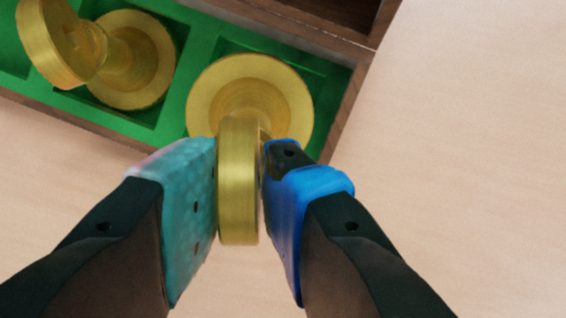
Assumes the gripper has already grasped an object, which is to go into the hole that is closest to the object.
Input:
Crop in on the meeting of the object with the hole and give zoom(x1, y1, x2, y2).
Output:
zoom(130, 0, 410, 280)
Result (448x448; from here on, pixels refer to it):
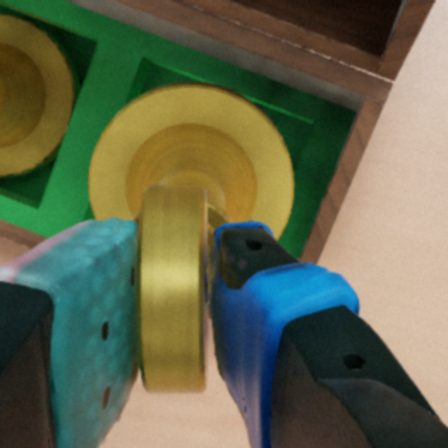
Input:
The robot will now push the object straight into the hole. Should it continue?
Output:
No. Swing the object's rear end 6 degrees left and 14 degrees toward the top of the picture, pivoting on its leading end. Shift the object 3.7 mm left and 1.8 mm toward the top of the picture. Then guide it straight in.
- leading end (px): [192, 181]
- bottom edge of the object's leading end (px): [194, 275]
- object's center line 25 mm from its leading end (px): [187, 217]
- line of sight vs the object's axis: 14 degrees
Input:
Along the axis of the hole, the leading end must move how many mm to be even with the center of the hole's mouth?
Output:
Hard to tell from nearly end-on: roughly 20 to 41 mm. A side view would settle it.
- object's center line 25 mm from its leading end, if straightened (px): [171, 181]
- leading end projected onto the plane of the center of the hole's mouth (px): [210, 182]
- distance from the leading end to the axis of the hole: 4.1 mm
